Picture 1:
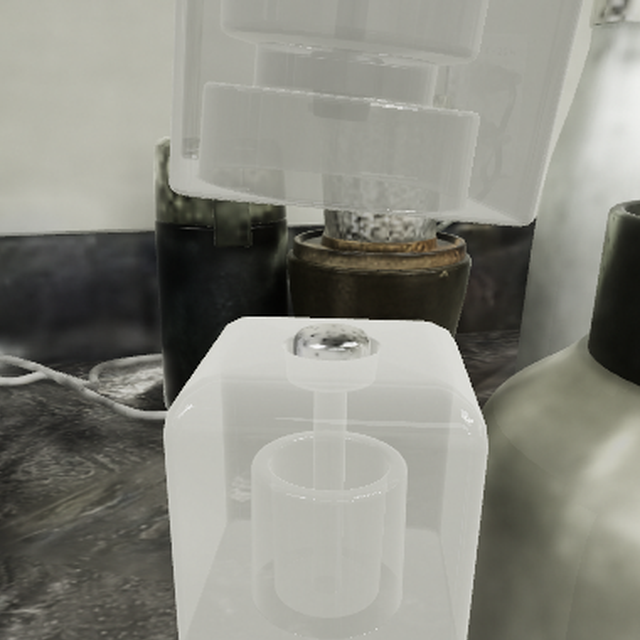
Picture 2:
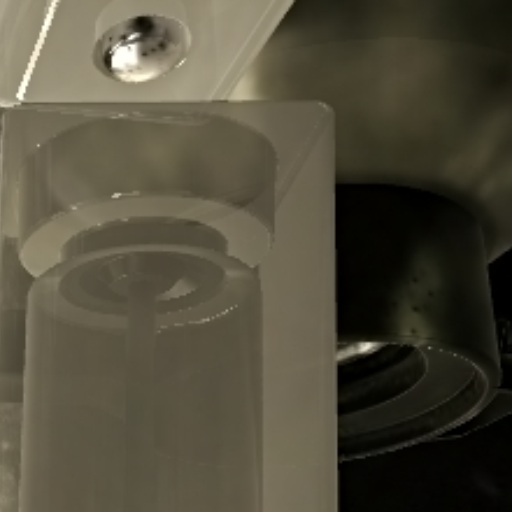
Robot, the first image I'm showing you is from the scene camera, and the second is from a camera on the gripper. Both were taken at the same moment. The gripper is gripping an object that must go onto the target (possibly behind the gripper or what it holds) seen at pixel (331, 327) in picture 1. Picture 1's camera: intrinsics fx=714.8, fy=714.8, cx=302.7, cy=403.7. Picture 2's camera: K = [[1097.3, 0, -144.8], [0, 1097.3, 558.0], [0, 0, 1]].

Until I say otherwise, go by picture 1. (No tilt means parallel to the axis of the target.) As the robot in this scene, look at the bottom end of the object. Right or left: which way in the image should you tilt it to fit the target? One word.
right

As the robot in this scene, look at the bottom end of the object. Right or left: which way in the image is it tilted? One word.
left

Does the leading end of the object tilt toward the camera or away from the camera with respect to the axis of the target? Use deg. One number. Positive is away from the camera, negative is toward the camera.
1

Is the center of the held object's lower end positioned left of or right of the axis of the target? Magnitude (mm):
Left, 0.5 mm

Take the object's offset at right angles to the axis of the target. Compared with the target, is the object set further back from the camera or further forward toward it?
Further forward

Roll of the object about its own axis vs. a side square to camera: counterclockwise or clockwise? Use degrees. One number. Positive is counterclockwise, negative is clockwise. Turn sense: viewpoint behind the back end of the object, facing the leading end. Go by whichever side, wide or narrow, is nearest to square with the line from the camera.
10
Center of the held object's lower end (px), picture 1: (331, 188)
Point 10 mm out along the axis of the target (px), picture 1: (333, 267)
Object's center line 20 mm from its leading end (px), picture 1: (348, 42)
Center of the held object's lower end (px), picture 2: (143, 179)
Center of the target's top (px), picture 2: (141, 64)
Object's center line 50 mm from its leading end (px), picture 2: (138, 477)
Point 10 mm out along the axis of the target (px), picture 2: (144, 116)
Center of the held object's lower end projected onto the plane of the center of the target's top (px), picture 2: (138, 62)
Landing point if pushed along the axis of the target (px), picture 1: (329, 328)
